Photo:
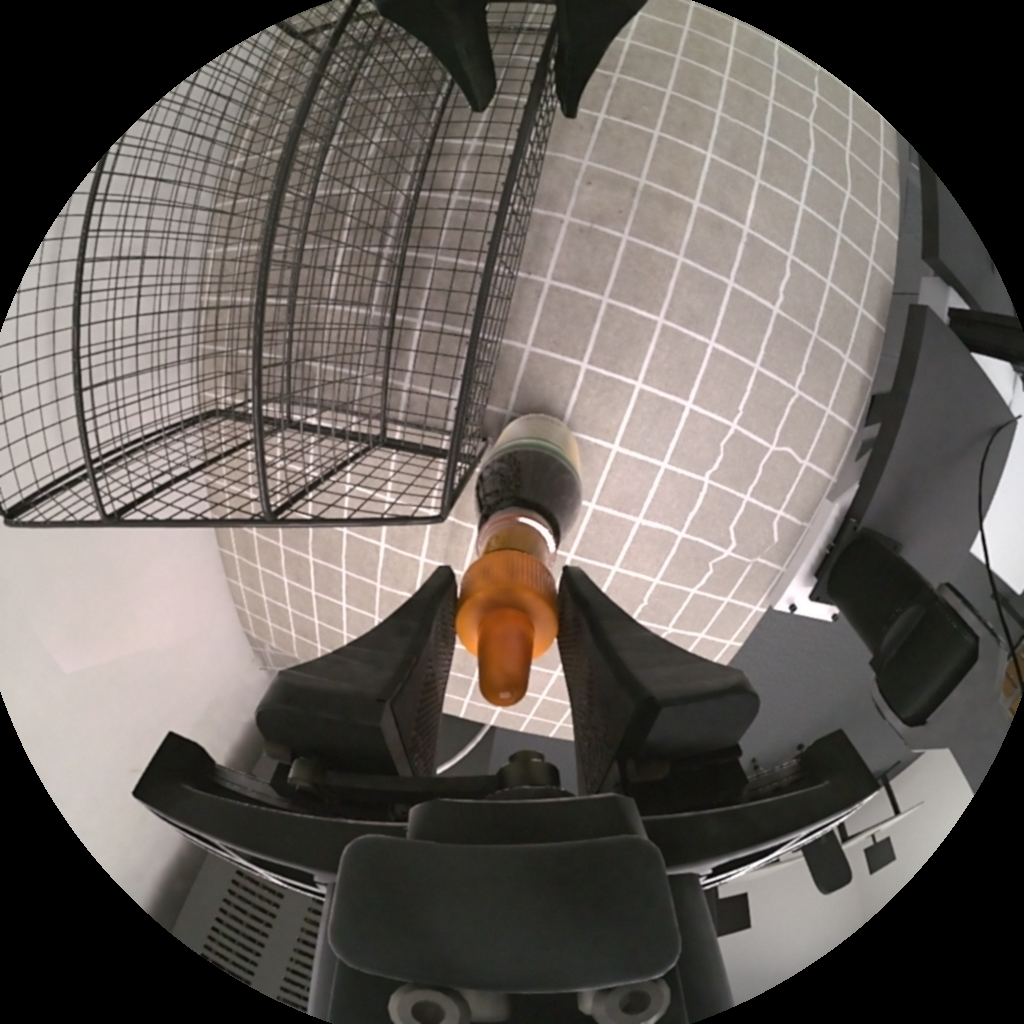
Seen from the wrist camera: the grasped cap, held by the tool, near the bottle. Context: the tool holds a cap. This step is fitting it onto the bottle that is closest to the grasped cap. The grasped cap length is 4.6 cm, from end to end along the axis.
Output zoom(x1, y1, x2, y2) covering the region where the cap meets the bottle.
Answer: zoom(360, 470, 650, 760)
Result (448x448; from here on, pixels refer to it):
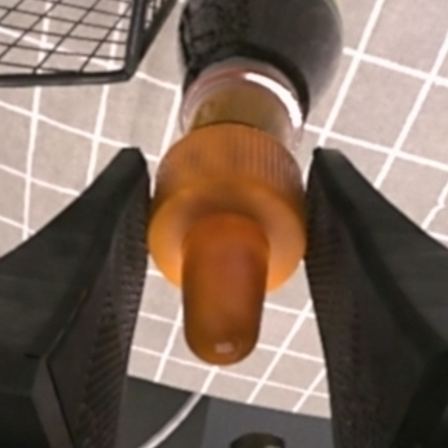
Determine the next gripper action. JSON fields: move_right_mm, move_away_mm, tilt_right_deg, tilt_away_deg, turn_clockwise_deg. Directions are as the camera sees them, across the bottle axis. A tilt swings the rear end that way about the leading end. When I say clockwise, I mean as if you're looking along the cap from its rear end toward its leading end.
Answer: {"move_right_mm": -0.5, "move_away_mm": 0.2, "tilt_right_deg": -5, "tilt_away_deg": 7, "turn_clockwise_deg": 0}
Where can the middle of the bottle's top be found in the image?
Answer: (231, 167)
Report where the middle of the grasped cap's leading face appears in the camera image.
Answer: (228, 190)
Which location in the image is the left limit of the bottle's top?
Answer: (176, 155)
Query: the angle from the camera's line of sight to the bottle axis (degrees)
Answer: 37
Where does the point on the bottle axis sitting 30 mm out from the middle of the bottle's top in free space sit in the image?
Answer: (210, 263)
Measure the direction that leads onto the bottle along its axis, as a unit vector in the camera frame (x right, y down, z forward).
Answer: [0.12, -0.44, 0.89]
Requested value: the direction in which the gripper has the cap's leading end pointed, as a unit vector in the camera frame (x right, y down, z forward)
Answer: [0.02, -0.34, 0.94]
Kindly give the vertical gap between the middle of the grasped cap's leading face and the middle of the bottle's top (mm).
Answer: 8.2
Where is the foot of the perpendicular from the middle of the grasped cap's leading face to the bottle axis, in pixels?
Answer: (226, 190)
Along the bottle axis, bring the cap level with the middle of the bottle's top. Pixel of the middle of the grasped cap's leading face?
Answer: (233, 167)
